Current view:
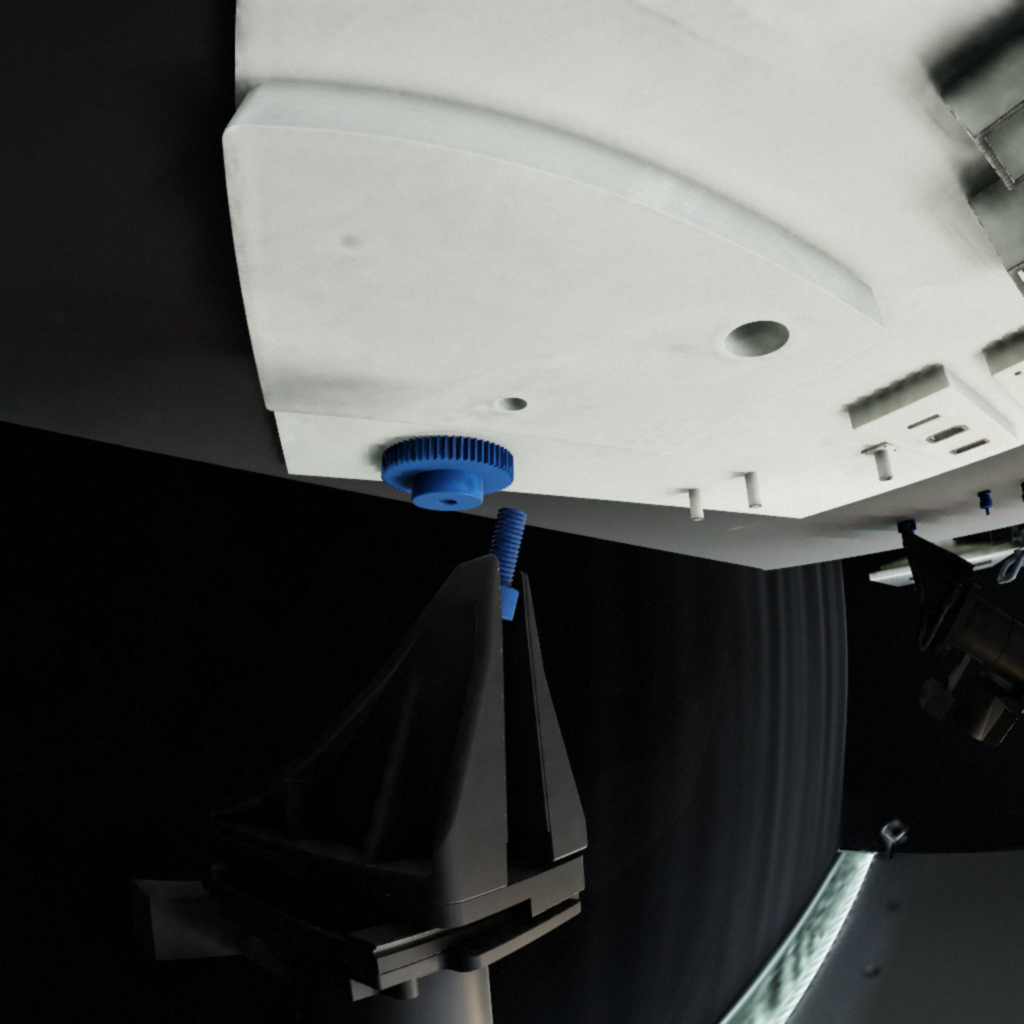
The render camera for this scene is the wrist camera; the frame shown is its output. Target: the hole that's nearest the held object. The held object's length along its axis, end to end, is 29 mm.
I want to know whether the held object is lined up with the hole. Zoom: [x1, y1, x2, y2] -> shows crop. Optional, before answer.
[360, 350, 630, 620]
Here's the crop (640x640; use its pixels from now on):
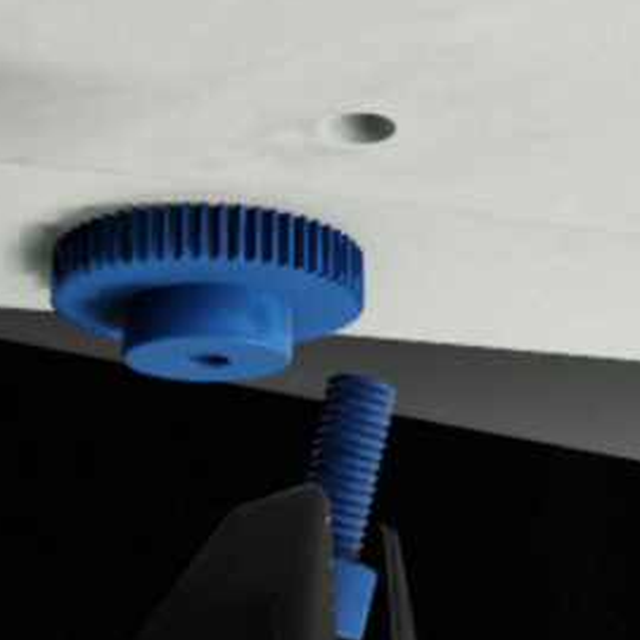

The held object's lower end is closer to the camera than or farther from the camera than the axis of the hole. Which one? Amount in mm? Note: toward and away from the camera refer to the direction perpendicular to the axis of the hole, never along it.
Closer, 4.9 mm
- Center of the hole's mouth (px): [360, 129]
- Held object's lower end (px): [362, 385]
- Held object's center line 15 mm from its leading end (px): [332, 512]
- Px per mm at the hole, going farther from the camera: 3.4
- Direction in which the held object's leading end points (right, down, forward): [0.23, -0.95, 0.23]
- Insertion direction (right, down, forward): [-0.02, -0.97, 0.24]
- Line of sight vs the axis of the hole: 64°

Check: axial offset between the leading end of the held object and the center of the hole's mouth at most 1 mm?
No
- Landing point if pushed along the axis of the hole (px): [358, 112]
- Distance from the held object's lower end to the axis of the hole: 4.9 mm
